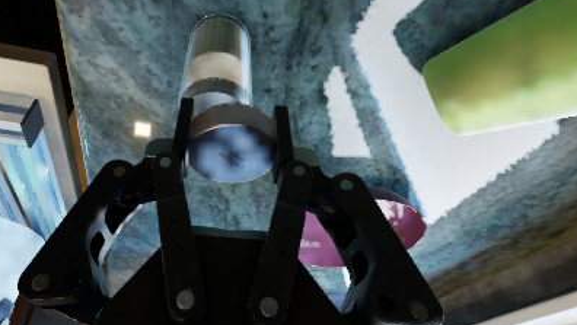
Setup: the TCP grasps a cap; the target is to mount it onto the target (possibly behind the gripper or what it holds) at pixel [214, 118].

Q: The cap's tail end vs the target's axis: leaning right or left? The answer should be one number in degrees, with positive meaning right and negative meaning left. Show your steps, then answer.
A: Leading end at (231, 135)
10 mm back along its center line: (231, 149)
If it were straight, that would be at (231, 150)
The difference has a component of 0.1 px right
At about 2.01 px/mm, that's 0.1 / 2.01 = 0.0 mm
Its tail end leans asin(0.0 / 10) = 0° that way
So: 0
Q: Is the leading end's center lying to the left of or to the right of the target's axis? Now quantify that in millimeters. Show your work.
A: Leading end at (231, 135), target at (214, 118)
Gap along the axis ≈ 18.7 mm
Pushed straight on, it lands at (232, 110)
Its miss has a component of 17.4 px right
Scale that way ≈ 1.77 px/mm
Offset = 17.4 / 1.77 = 9.8 mm
So: right, 9.8 mm
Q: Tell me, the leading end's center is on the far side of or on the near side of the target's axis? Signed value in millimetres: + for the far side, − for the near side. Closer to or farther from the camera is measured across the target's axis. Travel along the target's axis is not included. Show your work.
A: Leading end at (231, 135), target at (214, 118)
Gap along the axis ≈ 18.7 mm
Pushed straight on, it lands at (232, 110)
Its miss has a component of 8.4 px to the near side
Scale that way ≈ 1.29 px/mm
Offset = 8.4 / 1.29 = 6.5 mm
So: -6.5
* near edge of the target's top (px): (215, 90)
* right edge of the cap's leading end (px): (275, 137)
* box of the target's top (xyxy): [179, 90, 249, 141]
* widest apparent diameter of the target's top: 71 px
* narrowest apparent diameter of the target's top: 50 px
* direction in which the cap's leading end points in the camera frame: [0.04, -0.72, 0.69]
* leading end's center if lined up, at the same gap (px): (212, 142)
